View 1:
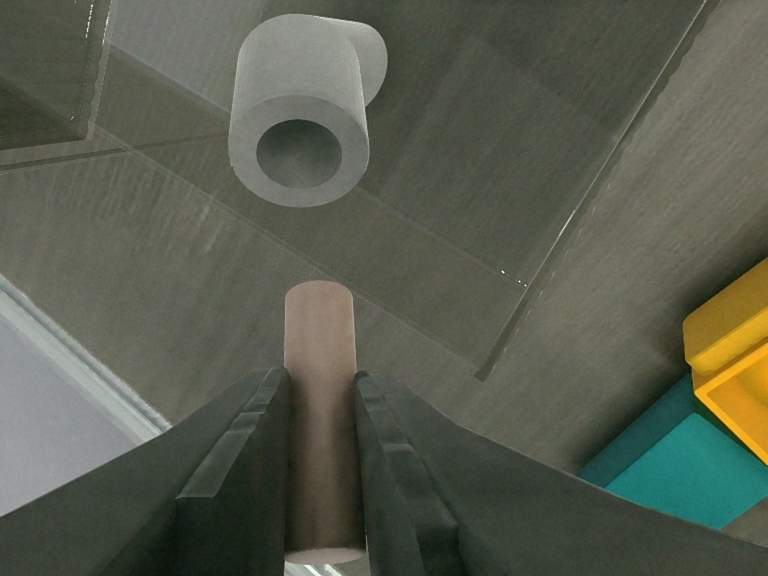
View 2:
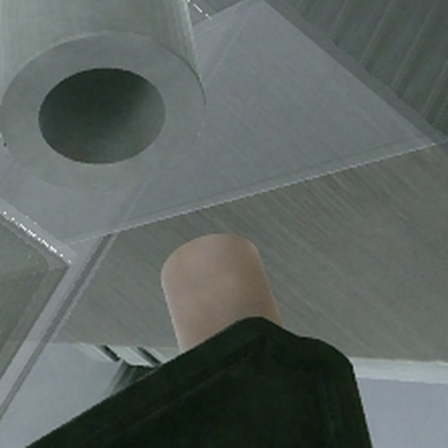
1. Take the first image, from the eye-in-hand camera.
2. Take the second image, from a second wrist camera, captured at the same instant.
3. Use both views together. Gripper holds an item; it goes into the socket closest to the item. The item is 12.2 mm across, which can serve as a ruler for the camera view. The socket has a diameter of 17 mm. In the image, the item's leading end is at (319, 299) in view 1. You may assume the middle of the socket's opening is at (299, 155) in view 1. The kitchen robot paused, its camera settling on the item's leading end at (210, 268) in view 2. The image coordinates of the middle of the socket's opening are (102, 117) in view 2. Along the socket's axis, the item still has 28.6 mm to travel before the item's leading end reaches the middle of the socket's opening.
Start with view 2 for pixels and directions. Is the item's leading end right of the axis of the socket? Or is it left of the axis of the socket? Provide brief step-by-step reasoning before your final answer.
Leading end at (210, 268), socket at (102, 117)
Gap along the axis ≈ 28.6 mm
Pushed straight in, it lands at (182, 113)
Its miss has a component of 80.4 px right
Scale that way ≈ 7.48 px/mm
Offset = 80.4 / 7.48 = 10.7 mm
Final answer: Right

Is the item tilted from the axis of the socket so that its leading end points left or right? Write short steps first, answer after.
Leading end at (210, 268)
10 mm back along its center line: (230, 332)
If it were straight, that would be at (221, 330)
The difference has a component of 8.6 px right
At about 8.64 px/mm, that's 8.6 / 8.64 = 1.0 mm
Its tail end leans asin(1.0 / 10) = 6° that way, so its leading end points left
Final answer: Left

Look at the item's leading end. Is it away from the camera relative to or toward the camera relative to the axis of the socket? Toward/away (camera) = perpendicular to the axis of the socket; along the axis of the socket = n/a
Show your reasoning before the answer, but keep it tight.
View 2: leading end at (210, 268), socket at (102, 117)
View 1: leading end at (319, 299), socket at (299, 155)
Let g be the gap along the axis, d the offset away from view 2's camera, and s the offset to the right in view 2
s ≈ 10.7 mm
In view 2 it looks 19.5 mm out along the axis: 0.66 g + 0.75 d - 0.03 s = 19.5
In view 1 it looks 3.5 mm across the axis (right is positive): -0.9 d + 0.44 s = 3.5
Solving: g = 28.5 mm, d = 1.3 mm
Final answer: Away

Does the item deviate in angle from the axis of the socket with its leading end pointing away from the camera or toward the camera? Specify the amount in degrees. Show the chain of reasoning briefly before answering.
If it were straight, the item would be seen about 47° from end-on
It's seen about 51° from end-on
Its tail end leans 51 - 47 = 4° away from the camera, so its leading end points toward the camera
Final answer: Toward, 4°
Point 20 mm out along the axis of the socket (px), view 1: (299, 225)
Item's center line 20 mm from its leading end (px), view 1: (321, 401)
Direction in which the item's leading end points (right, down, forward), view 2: [-0.19, -0.72, 0.67]
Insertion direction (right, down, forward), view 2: [-0.09, -0.70, 0.71]
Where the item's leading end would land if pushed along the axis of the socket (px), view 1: (316, 195)

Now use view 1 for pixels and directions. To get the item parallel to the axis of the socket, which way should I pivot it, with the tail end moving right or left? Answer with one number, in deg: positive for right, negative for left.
0

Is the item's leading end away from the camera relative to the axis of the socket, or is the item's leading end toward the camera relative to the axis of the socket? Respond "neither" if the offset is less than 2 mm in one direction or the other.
Away

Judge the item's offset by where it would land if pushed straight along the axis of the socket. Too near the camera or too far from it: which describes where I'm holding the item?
Too far from it.
